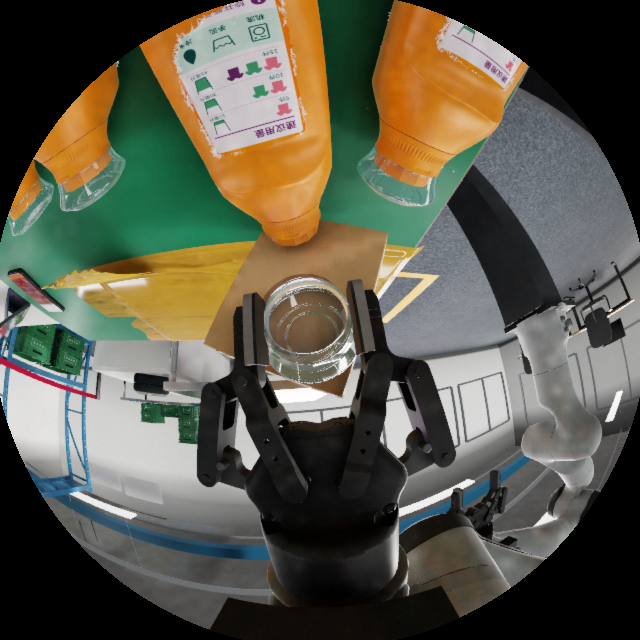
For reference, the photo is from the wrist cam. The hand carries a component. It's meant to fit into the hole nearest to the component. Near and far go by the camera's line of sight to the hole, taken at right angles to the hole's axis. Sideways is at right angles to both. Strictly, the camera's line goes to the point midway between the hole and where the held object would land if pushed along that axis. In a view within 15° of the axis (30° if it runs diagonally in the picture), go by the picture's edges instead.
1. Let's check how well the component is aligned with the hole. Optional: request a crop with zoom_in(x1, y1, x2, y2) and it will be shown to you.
zoom_in(210, 210, 450, 450)
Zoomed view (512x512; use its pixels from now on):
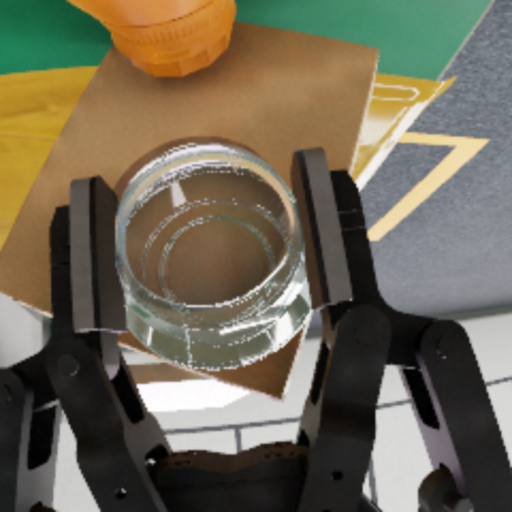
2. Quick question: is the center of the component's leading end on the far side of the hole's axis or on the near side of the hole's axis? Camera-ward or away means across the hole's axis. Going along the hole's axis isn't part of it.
Near side
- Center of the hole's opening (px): (192, 216)
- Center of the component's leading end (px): (217, 269)
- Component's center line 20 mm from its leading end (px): (210, 245)
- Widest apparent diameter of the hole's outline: 191 px
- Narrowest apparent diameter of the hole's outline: 170 px
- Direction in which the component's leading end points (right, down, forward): [0.06, 0.39, 0.92]
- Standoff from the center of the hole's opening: 4 mm
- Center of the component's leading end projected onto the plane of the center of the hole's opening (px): (219, 273)
